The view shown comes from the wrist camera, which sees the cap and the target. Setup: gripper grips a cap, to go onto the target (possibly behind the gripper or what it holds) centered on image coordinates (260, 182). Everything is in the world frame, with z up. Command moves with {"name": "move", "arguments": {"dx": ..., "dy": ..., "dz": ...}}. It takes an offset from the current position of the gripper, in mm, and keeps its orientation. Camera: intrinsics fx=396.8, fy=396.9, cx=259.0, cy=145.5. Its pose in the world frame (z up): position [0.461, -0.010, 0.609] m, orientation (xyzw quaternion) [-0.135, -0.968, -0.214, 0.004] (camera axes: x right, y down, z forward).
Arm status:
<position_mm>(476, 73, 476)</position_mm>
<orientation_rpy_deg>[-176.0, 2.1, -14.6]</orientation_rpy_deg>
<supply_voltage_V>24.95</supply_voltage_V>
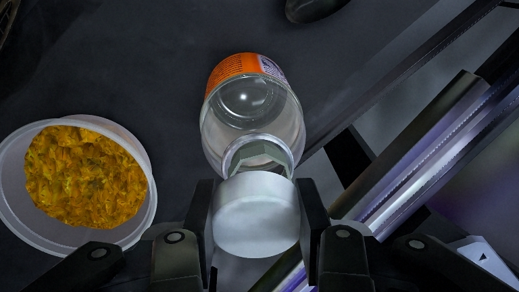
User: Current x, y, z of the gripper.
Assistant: (476, 73, 476)
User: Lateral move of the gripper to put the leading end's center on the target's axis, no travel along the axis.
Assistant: {"name": "move", "arguments": {"dx": -2, "dy": 5, "dz": 0}}
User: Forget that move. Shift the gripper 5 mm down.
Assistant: {"name": "move", "arguments": {"dx": 0, "dy": 0, "dz": -5}}
